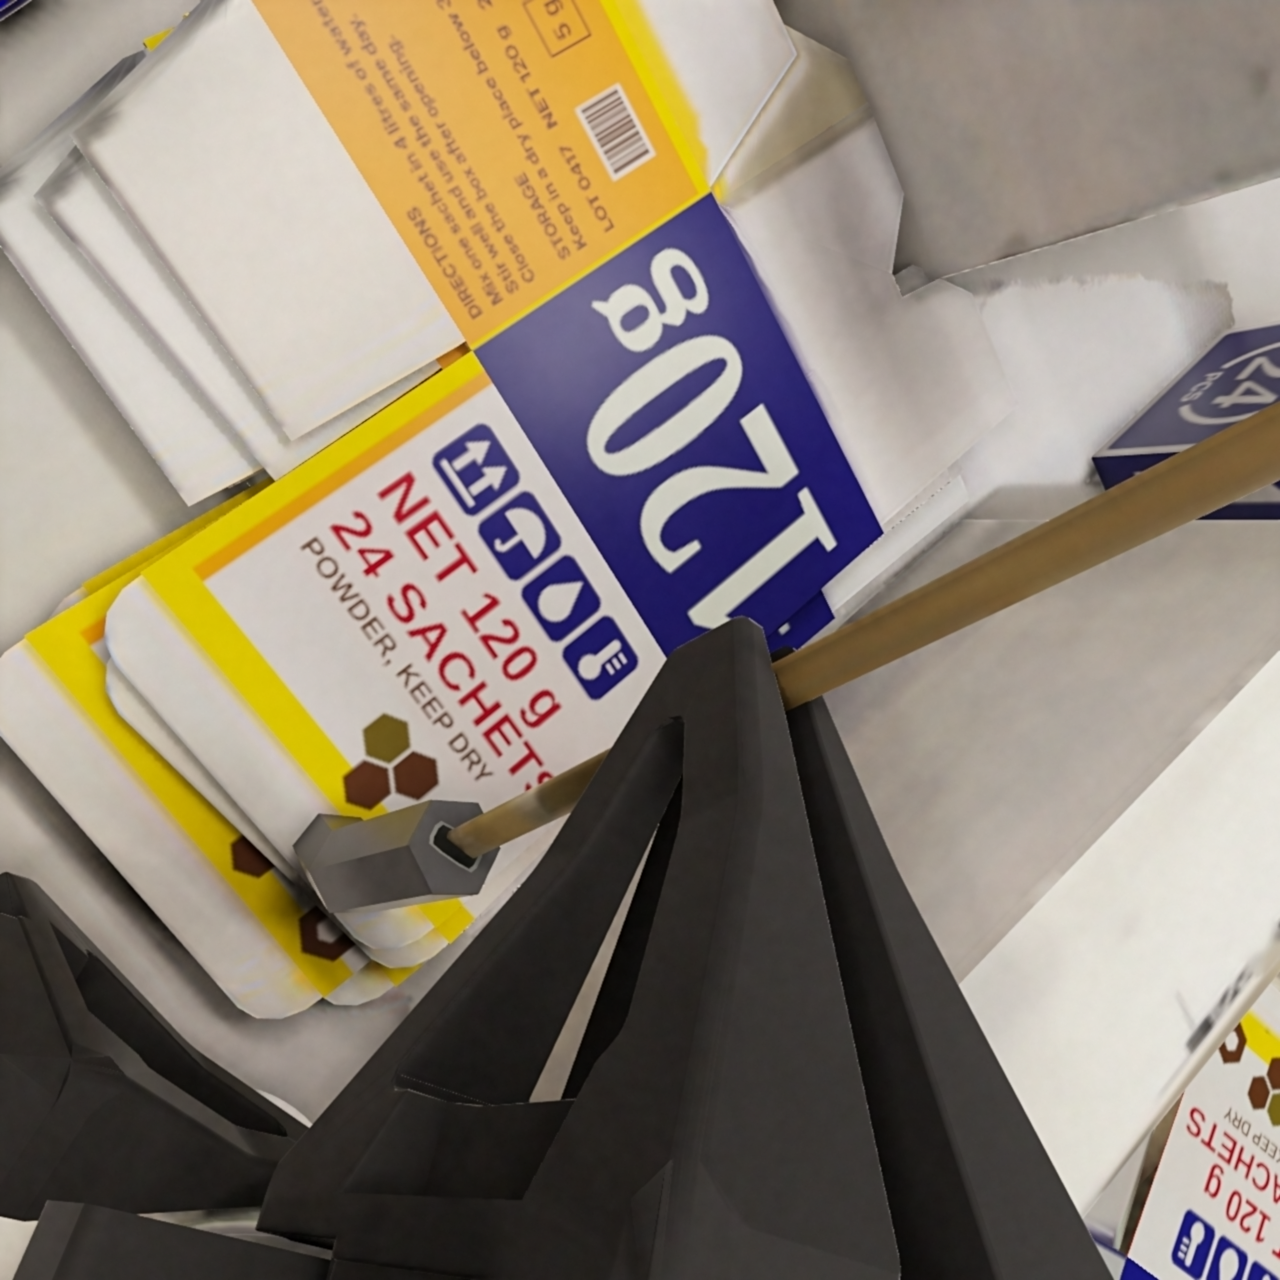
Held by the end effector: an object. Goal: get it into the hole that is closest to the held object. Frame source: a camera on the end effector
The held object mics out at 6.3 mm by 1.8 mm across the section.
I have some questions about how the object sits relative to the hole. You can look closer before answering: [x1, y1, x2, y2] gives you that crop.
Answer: [430, 780, 570, 920]
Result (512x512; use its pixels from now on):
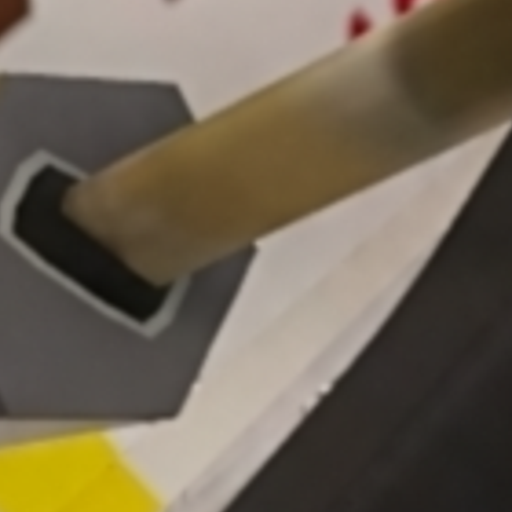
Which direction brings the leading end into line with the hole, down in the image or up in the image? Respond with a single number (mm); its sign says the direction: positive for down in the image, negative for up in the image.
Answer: 0.1
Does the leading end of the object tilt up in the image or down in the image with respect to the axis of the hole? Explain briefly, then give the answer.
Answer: Leading end at [118, 235]
20 mm back along its center line: [366, 113]
If it were straight, that would be at [367, 176]
The difference has a component of 61.5 px up in the image
At about 24.28 px/mm, that's 61.5 / 24.28 = 2.5 mm
Its back end leans asin(2.5 / 20) = 7° that way, so its leading end points down in the image
Answer: down
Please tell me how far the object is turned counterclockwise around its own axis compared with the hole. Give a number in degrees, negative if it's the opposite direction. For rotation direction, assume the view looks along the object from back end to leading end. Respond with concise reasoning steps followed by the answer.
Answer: Across its leading end, its midline runs from [65, 194] to [170, 276]
Matched to the hole, that would run from [62, 199] to [172, 272]
So it's rolled about 5° clockwise
Answer: -5
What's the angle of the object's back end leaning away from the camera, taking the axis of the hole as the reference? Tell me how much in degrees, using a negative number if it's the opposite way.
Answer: 2
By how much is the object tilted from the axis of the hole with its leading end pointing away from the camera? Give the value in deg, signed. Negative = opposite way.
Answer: -2
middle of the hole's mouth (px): [96, 244]
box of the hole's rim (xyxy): [12, 164, 177, 323]
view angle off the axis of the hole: 31°
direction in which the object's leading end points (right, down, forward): [-0.63, 0.39, 0.67]
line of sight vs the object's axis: 34°
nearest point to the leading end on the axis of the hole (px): [108, 241]
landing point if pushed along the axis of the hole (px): [105, 238]
